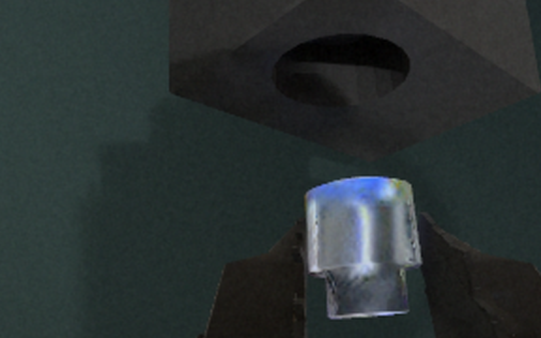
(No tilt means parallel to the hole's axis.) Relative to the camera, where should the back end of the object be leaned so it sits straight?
Toward the camera

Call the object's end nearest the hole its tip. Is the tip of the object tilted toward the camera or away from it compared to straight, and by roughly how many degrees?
Toward the camera, 5°

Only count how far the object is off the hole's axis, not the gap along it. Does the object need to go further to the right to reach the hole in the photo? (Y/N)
N

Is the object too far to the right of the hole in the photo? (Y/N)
Y

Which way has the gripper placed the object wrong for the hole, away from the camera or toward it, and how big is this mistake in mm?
Away from the camera, 9.5 mm.
